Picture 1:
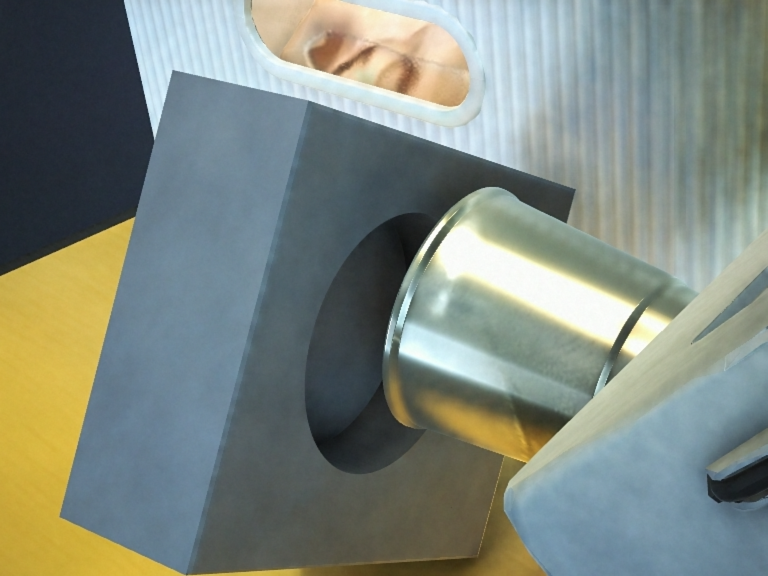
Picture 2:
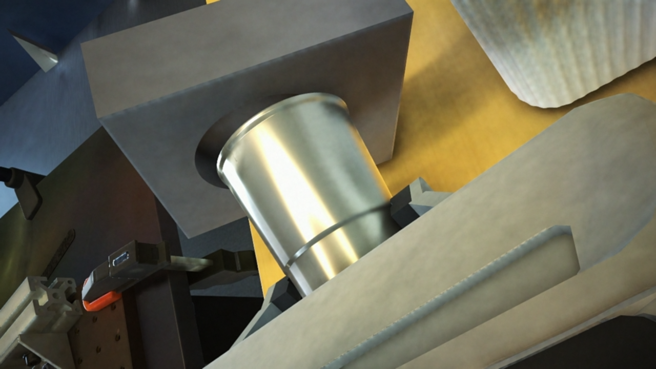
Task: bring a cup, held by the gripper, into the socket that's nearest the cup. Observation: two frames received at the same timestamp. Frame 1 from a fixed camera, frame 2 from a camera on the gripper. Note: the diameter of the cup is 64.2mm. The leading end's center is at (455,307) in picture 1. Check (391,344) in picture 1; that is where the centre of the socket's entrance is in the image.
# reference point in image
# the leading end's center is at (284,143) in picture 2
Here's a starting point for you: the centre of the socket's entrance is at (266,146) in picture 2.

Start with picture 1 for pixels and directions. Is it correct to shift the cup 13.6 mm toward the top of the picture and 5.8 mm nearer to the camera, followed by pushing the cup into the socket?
Not yet. That move goes the wrong way. Tilt the cup's back end 5° toward the top of the picture and 6° nearer to the camera, pivoting on its leading end. Move the cup 13.6 mm toward the bottom of the picture and 5.8 mm nearer to the camera. Then push it straight in.
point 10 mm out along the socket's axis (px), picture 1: (423,354)
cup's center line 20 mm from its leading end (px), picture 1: (523,335)
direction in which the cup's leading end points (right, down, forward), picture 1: [-0.81, -0.34, 0.48]
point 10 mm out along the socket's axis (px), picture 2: (273,162)
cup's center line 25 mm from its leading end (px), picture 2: (310,188)
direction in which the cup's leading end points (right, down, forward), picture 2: [-0.48, -0.80, 0.37]
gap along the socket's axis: 11.1 mm
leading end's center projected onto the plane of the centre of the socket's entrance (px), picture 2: (276,124)
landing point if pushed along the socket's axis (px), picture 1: (419,297)
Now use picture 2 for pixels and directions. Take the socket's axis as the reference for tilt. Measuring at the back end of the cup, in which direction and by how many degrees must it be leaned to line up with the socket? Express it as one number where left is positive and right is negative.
+5°
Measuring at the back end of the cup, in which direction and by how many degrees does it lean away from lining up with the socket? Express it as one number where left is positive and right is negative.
-5°
